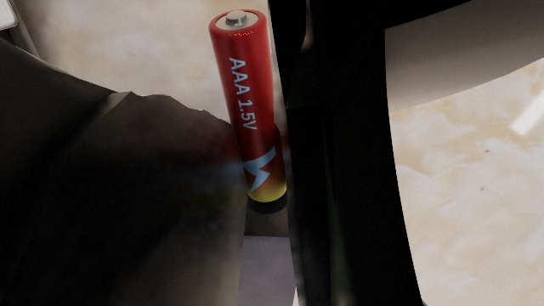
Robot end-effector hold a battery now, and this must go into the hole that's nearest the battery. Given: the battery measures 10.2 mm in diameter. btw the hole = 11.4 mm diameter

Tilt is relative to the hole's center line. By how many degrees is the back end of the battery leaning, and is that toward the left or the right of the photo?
8°, toward the left.
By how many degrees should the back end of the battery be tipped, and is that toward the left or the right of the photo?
8°, toward the right.
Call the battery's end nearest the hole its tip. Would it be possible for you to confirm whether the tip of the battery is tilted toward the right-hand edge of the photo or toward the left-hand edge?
It is tilted toward the right-hand edge.
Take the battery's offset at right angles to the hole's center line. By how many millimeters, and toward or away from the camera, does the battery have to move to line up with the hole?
2 mm away from the camera.
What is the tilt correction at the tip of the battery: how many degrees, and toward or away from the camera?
2° away from the camera
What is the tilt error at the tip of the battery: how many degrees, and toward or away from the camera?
2° toward the camera
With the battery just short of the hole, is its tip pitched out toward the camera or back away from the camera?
Out toward the camera
